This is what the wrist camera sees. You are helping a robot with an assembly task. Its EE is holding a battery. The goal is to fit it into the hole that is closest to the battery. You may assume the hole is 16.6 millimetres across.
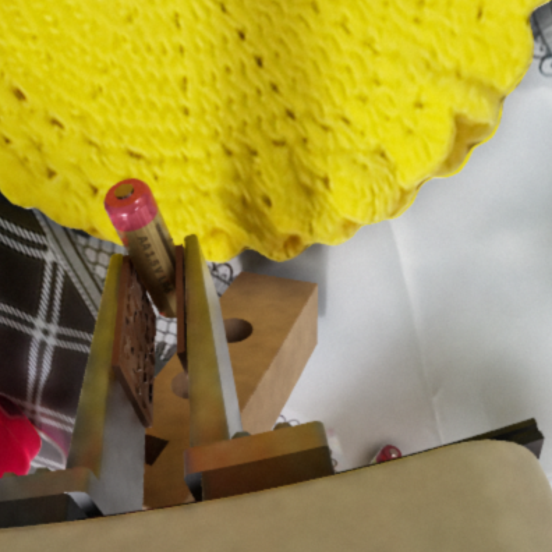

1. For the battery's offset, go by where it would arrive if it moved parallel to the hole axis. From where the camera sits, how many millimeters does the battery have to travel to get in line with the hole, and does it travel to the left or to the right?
1.6 mm, to the right
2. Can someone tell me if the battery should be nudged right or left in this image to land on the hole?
It should be nudged right.
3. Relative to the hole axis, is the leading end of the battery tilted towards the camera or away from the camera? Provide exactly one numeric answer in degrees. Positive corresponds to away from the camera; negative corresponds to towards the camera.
+17
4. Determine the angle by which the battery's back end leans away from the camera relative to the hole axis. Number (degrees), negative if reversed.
-17
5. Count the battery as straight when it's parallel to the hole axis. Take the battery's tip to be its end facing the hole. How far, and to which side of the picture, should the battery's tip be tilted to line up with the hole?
11° to the left
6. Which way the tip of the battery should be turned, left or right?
It should be turned to the left.
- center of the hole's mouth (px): x=193, y=383
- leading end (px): x=177, y=302
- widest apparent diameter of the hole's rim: 46 px
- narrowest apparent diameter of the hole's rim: 30 px
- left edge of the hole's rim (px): x=170, y=386
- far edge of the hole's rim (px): x=191, y=369
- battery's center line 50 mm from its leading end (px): x=123, y=189
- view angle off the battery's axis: 42 deg
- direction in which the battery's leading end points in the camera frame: [0.29, 0.64, 0.71]
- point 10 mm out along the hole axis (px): x=190, y=362
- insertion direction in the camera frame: [0.12, 0.86, 0.50]
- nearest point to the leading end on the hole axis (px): x=181, y=301
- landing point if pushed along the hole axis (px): x=189, y=385
